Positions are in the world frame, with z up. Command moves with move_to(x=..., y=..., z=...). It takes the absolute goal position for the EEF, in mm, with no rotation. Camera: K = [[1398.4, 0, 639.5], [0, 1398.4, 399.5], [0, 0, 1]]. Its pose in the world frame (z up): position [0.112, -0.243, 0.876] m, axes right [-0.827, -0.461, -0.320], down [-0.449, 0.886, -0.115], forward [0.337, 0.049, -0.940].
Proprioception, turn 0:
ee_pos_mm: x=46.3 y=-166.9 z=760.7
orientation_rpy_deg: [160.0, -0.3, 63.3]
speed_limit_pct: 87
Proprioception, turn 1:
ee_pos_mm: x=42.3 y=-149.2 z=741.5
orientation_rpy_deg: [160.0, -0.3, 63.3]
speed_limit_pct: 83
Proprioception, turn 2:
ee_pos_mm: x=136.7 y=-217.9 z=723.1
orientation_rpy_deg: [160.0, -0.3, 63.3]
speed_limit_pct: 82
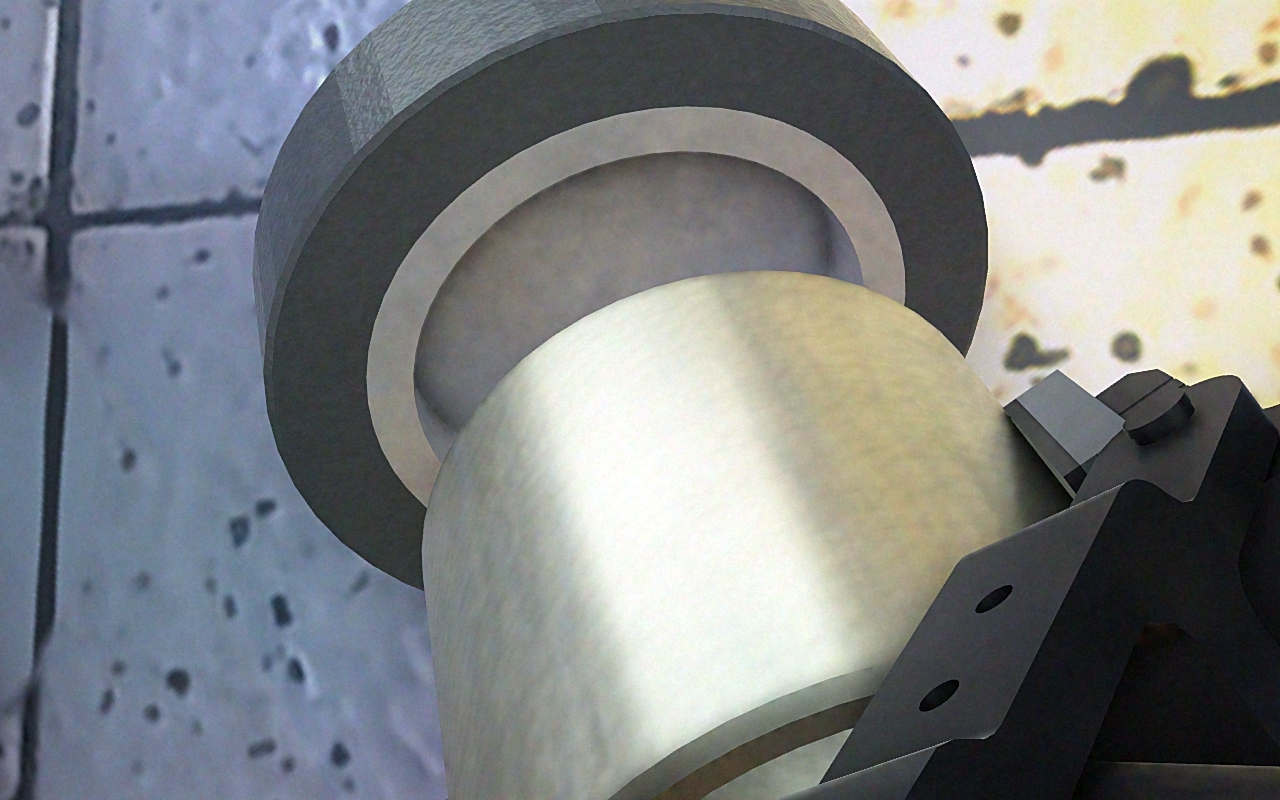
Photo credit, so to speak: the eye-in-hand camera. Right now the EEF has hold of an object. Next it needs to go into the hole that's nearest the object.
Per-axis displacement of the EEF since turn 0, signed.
x=90.4 y=-51.0 z=-37.6
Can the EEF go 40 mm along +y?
move_to(x=136.7, y=-177.9, z=723.1)
